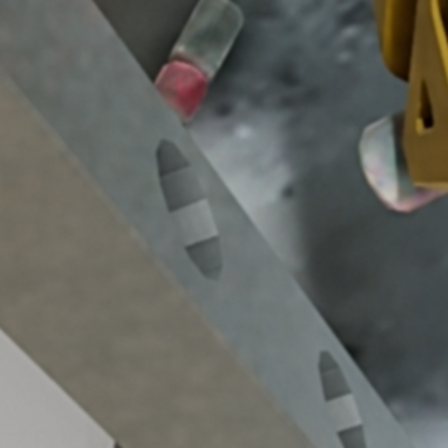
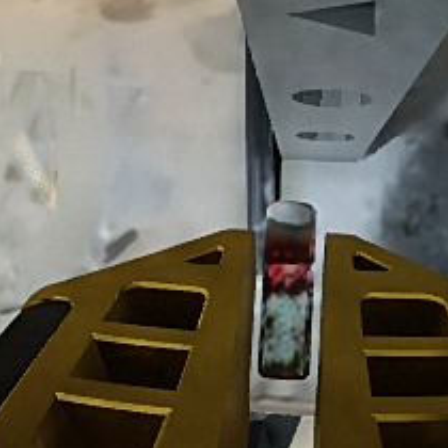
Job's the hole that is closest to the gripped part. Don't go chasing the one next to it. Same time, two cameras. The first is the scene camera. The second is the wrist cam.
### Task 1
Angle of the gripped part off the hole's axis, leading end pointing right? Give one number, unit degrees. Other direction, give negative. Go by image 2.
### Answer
0
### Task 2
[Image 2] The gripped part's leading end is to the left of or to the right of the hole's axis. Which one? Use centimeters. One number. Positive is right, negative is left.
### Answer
-0.59
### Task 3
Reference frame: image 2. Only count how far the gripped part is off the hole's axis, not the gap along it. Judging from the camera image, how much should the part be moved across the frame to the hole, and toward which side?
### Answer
5.9 mm toward the right
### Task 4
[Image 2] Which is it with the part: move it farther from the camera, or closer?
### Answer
Move it farther from the camera, 2.3 mm.
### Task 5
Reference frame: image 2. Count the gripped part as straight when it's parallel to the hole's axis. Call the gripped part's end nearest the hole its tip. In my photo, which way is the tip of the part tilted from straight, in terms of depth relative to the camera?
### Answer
Away from the camera
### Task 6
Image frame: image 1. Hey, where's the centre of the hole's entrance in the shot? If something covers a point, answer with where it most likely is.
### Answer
[190, 210]
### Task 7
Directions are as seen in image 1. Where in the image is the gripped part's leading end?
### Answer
[377, 174]
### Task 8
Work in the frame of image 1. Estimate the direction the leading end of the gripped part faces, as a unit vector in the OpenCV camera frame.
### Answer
[-0.85, 0.40, 0.35]
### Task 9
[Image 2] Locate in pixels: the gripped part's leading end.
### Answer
[292, 205]
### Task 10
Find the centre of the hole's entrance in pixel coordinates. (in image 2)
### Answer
[332, 99]
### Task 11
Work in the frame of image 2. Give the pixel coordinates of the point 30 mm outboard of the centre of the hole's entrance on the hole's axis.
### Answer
[325, 273]
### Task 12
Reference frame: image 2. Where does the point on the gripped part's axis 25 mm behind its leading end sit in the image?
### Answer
[284, 357]
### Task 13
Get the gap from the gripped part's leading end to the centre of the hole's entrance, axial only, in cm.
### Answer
1.88 cm
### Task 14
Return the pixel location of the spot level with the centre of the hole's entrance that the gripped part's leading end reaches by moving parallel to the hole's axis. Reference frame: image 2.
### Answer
[298, 94]
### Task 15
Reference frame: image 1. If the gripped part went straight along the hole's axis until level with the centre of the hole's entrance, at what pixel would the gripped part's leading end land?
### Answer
[186, 245]
